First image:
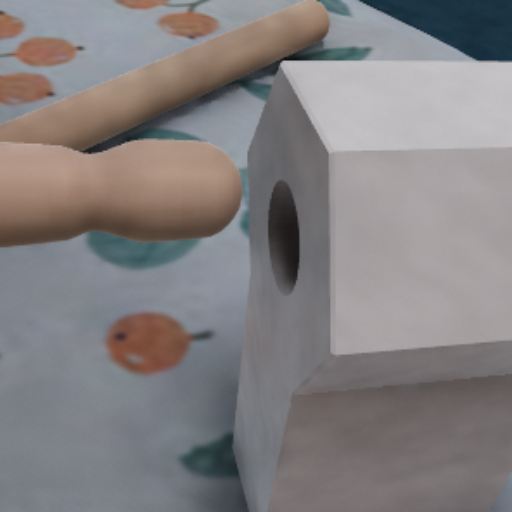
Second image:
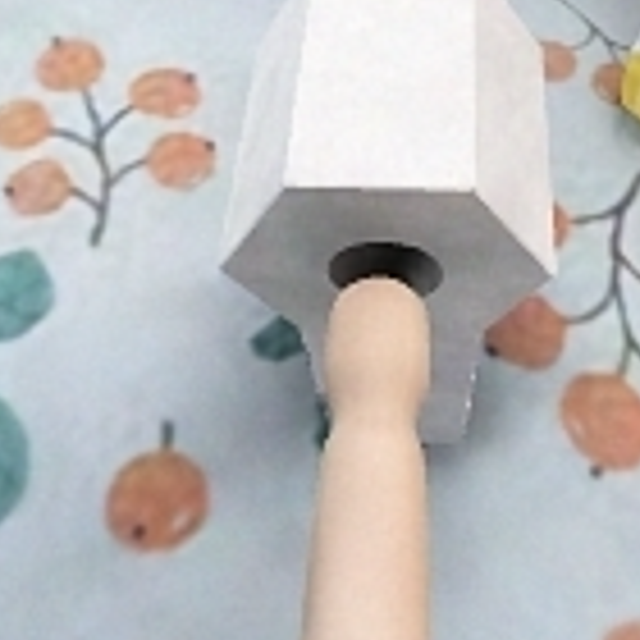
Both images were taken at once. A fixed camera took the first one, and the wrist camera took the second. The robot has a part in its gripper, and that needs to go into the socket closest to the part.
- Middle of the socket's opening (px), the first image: [282, 238]
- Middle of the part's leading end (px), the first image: [242, 189]
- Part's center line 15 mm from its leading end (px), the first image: [144, 191]
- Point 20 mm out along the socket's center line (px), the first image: [160, 244]
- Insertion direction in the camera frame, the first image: [0.97, -0.07, 0.25]
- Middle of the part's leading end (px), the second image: [380, 283]
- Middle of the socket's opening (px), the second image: [385, 273]
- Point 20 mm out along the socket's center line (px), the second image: [378, 388]
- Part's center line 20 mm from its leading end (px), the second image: [374, 408]
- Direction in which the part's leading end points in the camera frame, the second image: [0.03, -0.74, 0.67]
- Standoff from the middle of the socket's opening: 8 mm
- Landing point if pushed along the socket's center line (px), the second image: [382, 240]
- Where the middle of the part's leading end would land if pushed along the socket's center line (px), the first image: [290, 187]
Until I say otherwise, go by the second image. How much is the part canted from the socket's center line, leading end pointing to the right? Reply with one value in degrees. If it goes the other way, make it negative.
-1
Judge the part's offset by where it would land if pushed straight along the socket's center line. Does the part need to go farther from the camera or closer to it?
Farther from the camera, by 10 mm.
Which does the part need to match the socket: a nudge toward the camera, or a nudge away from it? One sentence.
It needs a nudge away from the camera.
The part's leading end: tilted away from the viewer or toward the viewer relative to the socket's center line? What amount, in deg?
1 degree away
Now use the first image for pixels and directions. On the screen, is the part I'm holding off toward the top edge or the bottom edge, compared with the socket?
top
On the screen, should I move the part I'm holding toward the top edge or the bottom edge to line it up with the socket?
bottom
